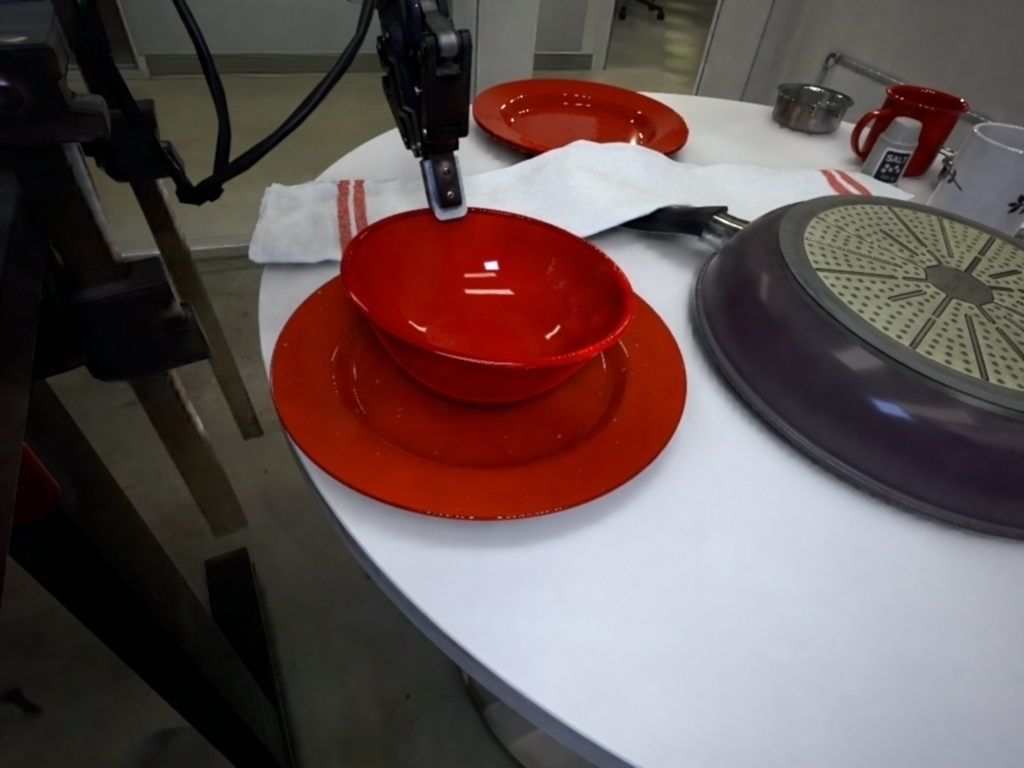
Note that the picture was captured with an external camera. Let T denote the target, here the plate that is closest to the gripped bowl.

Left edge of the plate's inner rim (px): (284, 334)
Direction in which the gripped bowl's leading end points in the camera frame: [-0.16, 0.75, 0.65]
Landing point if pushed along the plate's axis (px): (479, 355)
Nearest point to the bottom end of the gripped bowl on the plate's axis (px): (482, 339)

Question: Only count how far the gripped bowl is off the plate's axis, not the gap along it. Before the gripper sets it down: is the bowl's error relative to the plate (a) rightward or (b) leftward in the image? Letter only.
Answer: b

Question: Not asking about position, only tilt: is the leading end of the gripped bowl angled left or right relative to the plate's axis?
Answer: Left
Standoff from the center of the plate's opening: 4.9 mm

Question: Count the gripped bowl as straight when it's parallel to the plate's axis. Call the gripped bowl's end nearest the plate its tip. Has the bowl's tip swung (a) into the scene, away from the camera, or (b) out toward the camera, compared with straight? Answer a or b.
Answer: b

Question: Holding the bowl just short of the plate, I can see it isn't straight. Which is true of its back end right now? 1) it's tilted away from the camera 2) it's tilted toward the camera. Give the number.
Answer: 1
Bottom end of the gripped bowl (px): (479, 349)
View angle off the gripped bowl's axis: 52°
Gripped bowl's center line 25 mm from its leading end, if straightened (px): (481, 317)

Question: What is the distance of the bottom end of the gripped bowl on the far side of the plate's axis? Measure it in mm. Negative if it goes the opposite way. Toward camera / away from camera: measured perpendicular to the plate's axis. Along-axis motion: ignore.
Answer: -9.8
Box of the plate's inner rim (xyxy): [279, 246, 674, 508]
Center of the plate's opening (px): (482, 345)
